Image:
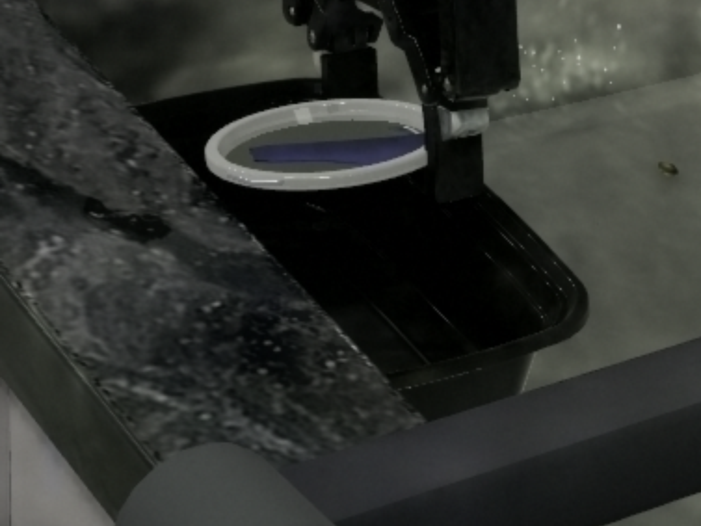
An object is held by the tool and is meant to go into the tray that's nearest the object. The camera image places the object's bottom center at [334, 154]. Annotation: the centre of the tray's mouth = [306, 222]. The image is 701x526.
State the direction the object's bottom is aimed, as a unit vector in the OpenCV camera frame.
[0.07, 0.94, 0.32]
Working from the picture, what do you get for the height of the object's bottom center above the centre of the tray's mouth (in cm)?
2.40
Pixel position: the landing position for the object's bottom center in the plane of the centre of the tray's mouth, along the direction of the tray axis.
[332, 209]
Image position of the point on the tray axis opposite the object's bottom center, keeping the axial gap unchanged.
[308, 166]
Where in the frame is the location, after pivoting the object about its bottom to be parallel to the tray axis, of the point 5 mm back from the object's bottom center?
[335, 142]
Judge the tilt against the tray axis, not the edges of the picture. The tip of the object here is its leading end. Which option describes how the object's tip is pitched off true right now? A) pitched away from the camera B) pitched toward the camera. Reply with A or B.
B
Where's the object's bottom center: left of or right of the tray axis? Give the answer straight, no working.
Right
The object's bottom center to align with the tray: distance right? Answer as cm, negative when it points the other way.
-0.99
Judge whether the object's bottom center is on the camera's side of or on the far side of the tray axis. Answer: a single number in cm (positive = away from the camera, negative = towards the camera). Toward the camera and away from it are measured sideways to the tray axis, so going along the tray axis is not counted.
1.07
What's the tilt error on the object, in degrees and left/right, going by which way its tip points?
7° right
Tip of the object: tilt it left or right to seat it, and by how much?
Left by 7°
